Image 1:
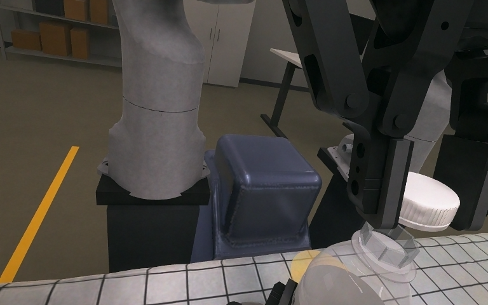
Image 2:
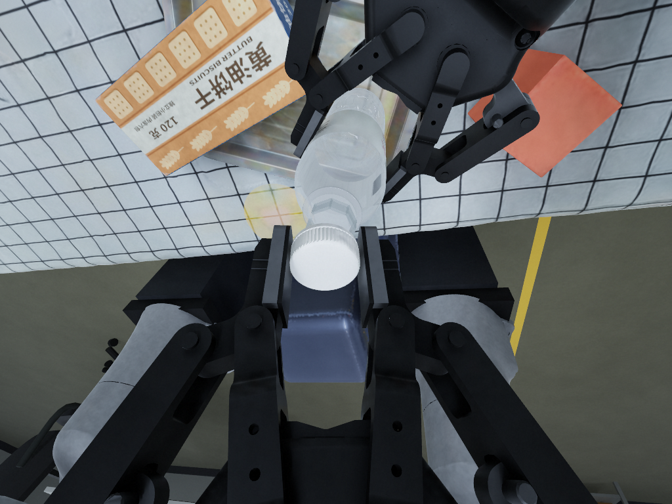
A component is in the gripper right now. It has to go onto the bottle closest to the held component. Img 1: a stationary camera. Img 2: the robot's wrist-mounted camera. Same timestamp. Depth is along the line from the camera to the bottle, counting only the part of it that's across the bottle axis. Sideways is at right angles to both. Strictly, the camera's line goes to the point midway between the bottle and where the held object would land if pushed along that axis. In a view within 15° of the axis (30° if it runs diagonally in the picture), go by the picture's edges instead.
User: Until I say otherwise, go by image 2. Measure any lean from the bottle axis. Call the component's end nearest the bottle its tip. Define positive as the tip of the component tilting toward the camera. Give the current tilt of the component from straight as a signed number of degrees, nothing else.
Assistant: 2
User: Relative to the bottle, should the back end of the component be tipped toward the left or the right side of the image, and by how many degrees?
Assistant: Toward the left side, 9 degrees
